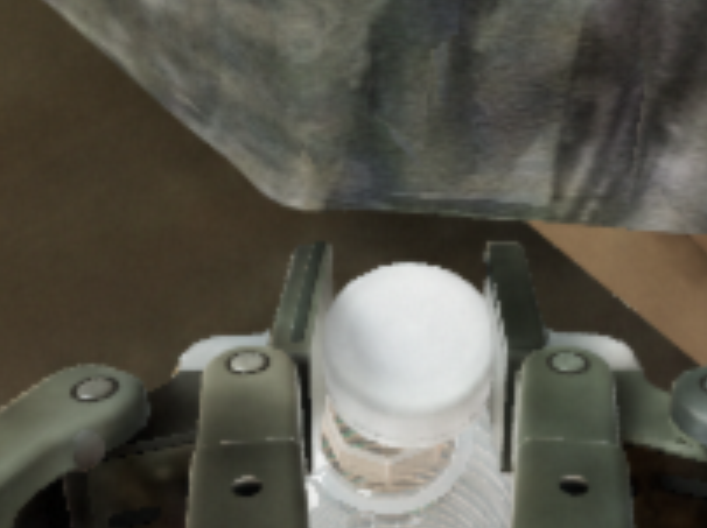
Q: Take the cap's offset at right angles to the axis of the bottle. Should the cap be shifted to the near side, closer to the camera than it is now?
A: Yes
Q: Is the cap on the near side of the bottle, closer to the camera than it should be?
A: No
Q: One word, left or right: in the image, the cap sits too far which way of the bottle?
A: right
